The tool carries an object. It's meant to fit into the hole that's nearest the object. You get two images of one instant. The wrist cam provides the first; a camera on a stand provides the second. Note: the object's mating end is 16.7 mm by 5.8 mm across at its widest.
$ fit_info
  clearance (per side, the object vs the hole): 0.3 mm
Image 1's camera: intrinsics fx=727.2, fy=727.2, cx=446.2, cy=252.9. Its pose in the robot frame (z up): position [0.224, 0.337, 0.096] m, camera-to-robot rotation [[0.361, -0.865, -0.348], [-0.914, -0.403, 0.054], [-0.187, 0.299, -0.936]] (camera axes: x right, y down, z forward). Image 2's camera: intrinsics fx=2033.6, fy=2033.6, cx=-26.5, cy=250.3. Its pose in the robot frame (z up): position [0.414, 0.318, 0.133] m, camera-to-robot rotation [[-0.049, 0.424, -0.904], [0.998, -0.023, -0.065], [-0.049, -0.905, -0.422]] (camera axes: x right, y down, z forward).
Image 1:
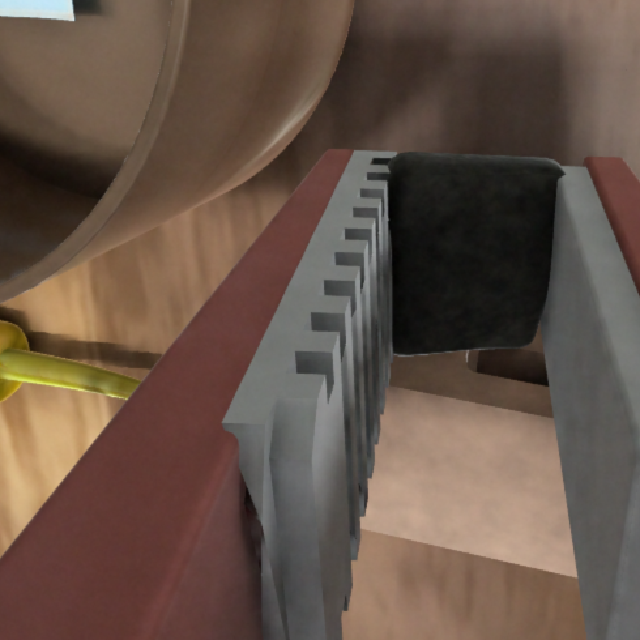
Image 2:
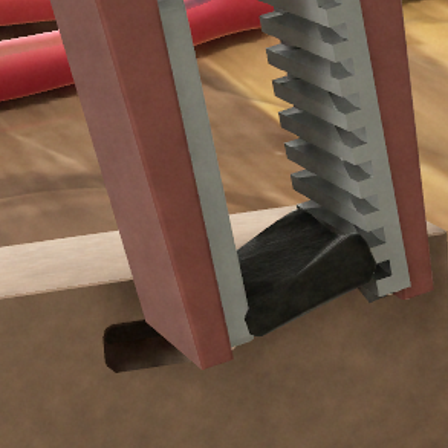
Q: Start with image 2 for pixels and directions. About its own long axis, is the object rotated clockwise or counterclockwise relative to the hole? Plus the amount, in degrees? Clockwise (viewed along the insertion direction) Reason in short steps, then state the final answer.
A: Across its leading end, its midline runs from (195, 284) to (308, 225)
Matched to the hole, that would run from (189, 263) to (313, 246)
So it's rolled about 20° counterclockwise
So: 20° counterclockwise
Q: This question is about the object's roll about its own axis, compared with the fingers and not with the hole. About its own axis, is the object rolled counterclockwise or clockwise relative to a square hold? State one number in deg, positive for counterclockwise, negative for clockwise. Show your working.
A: Across its leading end, its midline runs from (195, 284) to (308, 225)
Square in the fingers, that would run from (191, 273) to (311, 236)
So it's rolled about 11° counterclockwise
So: 11
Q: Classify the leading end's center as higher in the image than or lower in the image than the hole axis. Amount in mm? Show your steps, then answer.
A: Leading end at (251, 254), hole at (169, 340)
Gap along the axis ≈ 10.8 mm
Pushed straight in, it lands at (224, 236)
Its miss has a component of 101.7 px up in the image
Scale that way ≈ 7.66 px/mm
Offset = 101.7 / 7.66 = 13.3 mm
So: 13.3 mm higher
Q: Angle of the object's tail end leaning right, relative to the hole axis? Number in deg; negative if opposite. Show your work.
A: Leading end at (251, 254)
20 mm back along its center line: (305, 290)
If it were straight, that would be at (308, 293)
The difference has a component of 2.9 px left
At about 8.52 px/mm, that's 2.9 / 8.52 = 0.3 mm
Its tail end leans asin(0.3 / 20) = 1° that way, so its leading end points right
So: -1
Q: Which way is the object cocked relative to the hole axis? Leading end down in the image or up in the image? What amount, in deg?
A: 1° down
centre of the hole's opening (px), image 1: (533, 367)
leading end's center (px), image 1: (459, 345)
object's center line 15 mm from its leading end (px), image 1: (476, 221)
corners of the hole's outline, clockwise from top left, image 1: (470, 339), (603, 364), (602, 397), (461, 369)
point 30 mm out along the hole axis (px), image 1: (574, 144)
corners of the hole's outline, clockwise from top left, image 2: (101, 325), (233, 306), (236, 354), (106, 374)
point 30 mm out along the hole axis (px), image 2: (243, 408)
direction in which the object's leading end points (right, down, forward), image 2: [-0.17, -0.20, 0.97]
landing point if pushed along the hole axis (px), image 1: (450, 421)
